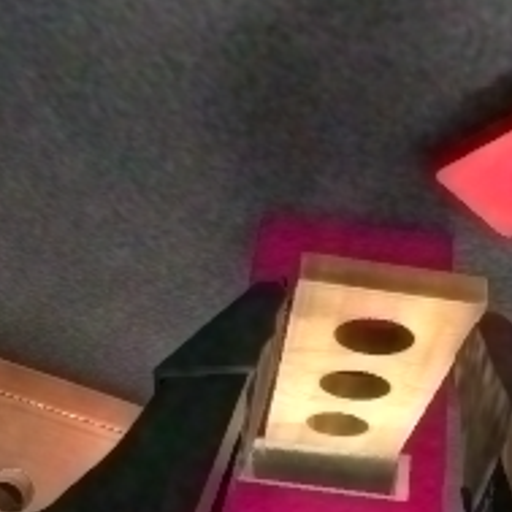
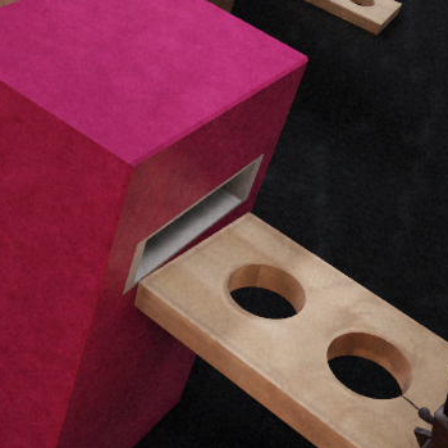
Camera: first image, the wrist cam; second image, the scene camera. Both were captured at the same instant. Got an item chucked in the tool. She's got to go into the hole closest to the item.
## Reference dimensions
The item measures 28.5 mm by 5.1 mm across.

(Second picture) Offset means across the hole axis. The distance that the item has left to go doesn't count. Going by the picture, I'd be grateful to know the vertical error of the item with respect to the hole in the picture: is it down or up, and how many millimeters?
Down, 5 mm
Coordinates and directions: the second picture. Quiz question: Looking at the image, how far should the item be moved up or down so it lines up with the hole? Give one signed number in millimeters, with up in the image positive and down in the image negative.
+5 mm
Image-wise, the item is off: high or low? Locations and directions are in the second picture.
Low
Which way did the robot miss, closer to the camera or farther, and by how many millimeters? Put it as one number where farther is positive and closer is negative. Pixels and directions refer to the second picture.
+3 mm
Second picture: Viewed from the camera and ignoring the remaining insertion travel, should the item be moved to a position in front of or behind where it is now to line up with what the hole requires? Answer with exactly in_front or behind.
in_front
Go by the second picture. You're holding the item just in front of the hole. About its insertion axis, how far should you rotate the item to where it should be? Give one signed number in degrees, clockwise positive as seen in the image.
+2°
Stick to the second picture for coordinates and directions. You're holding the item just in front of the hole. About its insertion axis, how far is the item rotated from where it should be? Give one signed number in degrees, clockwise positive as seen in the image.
-2°
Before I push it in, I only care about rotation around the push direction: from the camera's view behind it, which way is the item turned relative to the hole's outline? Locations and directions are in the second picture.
Counterclockwise
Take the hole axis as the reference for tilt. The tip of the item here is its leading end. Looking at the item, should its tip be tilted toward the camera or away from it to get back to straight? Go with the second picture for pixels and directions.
toward
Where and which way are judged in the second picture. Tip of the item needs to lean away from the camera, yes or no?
No
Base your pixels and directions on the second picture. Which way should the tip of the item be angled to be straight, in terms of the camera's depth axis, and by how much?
Toward the camera, 8°
